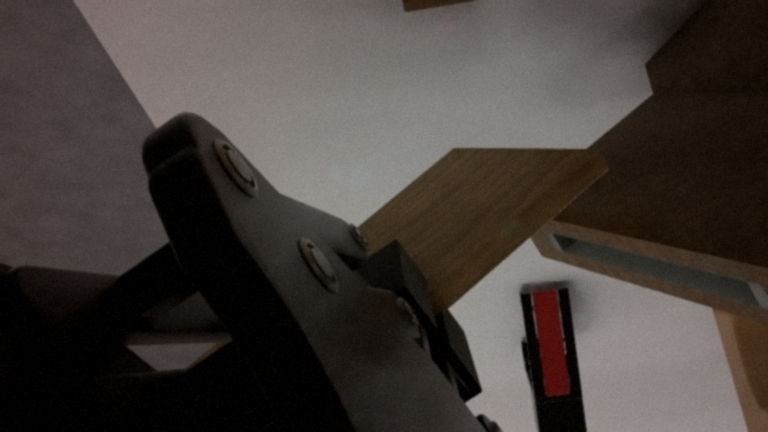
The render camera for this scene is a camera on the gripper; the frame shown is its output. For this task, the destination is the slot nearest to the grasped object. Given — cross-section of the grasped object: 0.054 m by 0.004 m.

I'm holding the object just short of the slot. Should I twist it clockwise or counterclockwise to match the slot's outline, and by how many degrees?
Clockwise, 3 degrees.
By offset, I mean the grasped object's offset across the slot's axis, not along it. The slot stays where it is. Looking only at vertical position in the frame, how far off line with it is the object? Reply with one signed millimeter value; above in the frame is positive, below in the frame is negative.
+28.0 mm
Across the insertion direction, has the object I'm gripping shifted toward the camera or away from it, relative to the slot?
It has shifted away from the camera.
